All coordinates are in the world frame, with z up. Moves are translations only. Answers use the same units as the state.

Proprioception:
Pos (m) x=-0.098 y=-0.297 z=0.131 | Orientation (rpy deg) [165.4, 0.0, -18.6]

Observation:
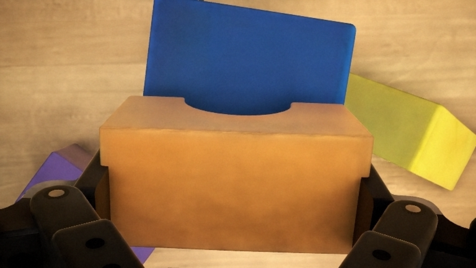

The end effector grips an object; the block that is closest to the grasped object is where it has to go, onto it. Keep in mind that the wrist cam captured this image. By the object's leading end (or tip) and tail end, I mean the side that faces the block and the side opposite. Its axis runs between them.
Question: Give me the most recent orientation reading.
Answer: [165.4, 0.0, -18.6]
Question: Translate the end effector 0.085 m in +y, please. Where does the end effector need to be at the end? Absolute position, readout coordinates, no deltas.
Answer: x=-0.098 y=-0.212 z=0.131
